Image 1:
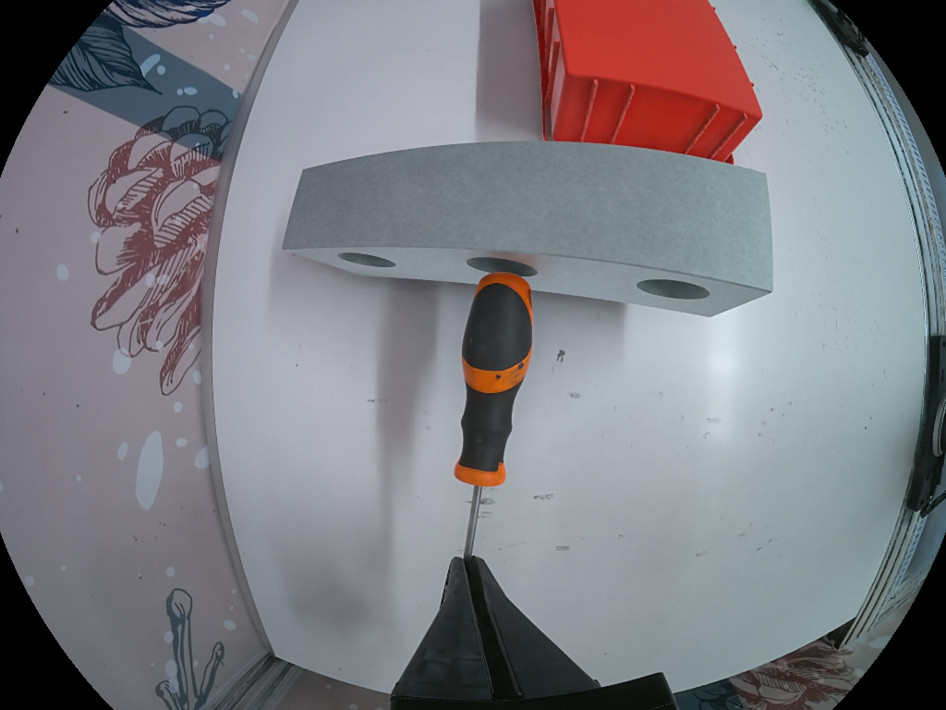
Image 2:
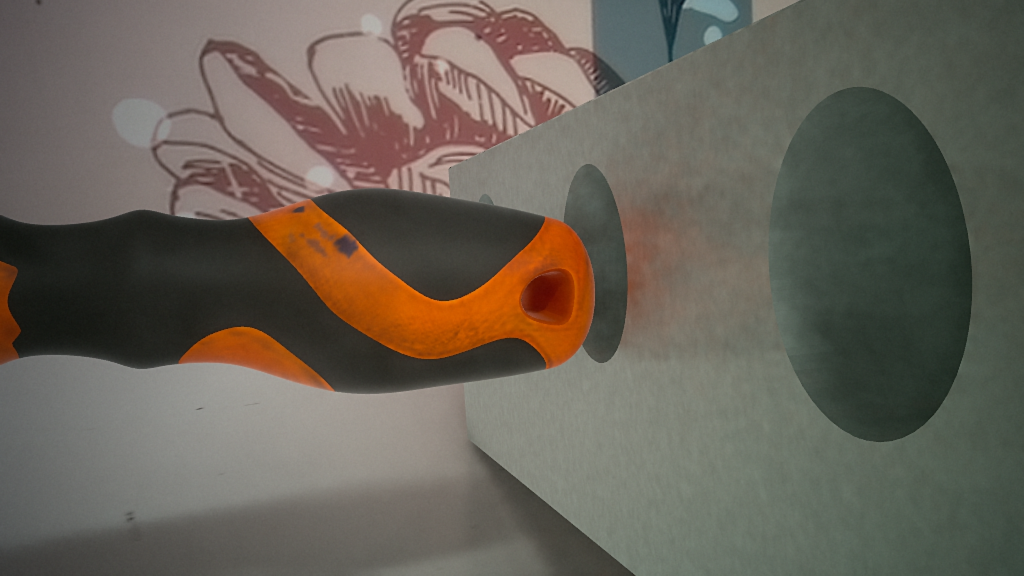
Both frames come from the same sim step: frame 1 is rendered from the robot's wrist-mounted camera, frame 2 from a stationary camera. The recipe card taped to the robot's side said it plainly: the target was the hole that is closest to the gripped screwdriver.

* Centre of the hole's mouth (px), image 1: x=501, y=267
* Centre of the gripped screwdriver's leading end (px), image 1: x=506, y=274
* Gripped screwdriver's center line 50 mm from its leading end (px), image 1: x=489, y=402
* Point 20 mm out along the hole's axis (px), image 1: x=493, y=319
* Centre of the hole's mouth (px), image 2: x=592, y=263
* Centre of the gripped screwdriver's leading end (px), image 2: x=585, y=293
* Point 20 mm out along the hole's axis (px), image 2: x=453, y=274
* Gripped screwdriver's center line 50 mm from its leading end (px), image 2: x=213, y=294
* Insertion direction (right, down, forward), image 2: [0.97, -0.08, 0.24]
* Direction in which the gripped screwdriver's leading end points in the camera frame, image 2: [0.96, 0.00, 0.29]
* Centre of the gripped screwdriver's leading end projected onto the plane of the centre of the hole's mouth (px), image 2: x=596, y=292
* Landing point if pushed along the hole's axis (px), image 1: x=507, y=270
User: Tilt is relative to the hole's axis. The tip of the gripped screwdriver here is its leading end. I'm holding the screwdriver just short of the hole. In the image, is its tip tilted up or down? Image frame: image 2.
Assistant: Down
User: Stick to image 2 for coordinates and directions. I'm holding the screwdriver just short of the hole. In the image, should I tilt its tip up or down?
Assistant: Up
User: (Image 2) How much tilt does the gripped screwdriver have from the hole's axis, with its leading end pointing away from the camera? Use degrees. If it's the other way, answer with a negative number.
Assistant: 3
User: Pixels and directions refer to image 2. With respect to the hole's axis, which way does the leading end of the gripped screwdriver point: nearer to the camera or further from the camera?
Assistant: Further
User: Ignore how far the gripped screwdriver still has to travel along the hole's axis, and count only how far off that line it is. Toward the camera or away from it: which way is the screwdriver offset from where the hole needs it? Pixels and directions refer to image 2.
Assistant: Toward
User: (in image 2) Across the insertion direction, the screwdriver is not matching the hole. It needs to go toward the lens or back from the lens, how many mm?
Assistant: Back from the lens, 1 mm.
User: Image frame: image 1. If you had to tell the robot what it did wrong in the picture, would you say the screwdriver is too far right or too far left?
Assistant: I'd say it's too far right.
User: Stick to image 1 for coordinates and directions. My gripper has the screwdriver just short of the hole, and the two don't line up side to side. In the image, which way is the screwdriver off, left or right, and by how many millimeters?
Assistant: Right, 2 mm
